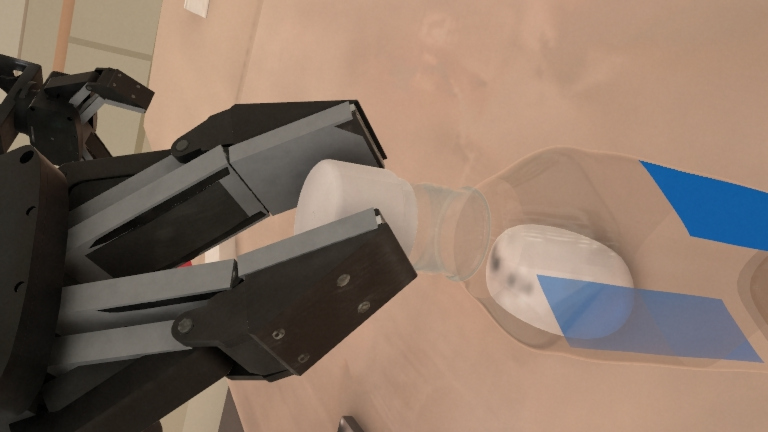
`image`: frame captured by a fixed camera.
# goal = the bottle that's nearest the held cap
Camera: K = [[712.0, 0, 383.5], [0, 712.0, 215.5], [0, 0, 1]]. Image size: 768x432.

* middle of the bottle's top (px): (414, 226)
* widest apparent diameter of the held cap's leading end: 102 px
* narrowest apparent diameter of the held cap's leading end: 46 px
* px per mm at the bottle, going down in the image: 3.4
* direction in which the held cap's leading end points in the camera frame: [0.88, 0.15, 0.44]
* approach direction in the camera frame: [0.89, 0.14, 0.44]
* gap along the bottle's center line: 8 mm
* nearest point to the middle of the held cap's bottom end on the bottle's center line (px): (392, 222)
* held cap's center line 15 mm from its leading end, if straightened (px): (345, 220)
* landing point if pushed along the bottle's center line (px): (415, 231)
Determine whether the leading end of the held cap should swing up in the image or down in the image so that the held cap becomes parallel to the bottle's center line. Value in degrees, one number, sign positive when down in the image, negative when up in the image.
0
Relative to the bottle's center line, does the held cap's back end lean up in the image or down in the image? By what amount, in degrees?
0 deg
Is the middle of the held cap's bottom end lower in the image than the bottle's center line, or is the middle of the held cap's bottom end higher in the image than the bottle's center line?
lower
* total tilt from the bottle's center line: 0 deg
